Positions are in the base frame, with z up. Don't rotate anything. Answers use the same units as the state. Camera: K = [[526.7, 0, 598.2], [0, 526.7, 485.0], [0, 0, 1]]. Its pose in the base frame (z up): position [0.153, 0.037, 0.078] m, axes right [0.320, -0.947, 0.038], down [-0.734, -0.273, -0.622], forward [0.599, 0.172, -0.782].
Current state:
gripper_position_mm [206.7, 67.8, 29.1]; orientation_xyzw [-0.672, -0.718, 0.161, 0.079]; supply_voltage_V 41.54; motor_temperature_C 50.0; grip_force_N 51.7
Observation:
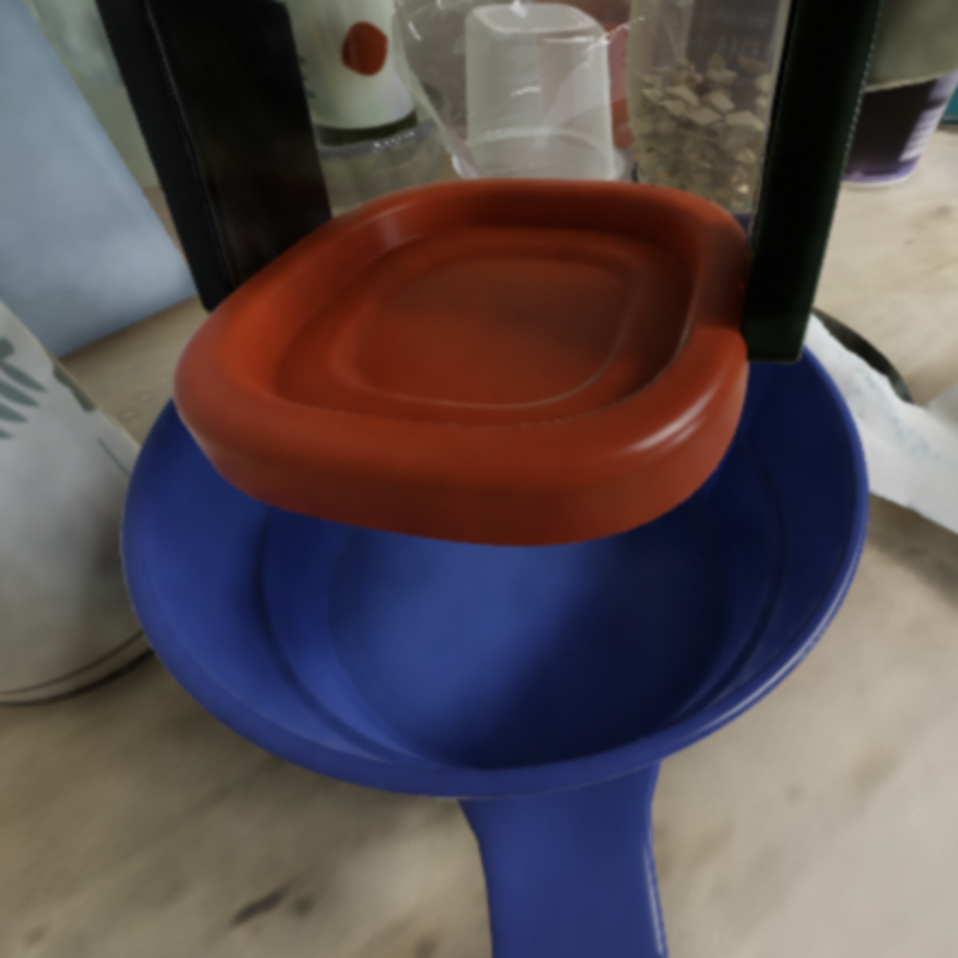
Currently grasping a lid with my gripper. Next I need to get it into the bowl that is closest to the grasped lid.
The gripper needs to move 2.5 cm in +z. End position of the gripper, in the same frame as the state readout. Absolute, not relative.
[206.7, 67.8, 54.1]
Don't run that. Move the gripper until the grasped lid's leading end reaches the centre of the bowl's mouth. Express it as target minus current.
[-0.6, -1.9, -11.3]
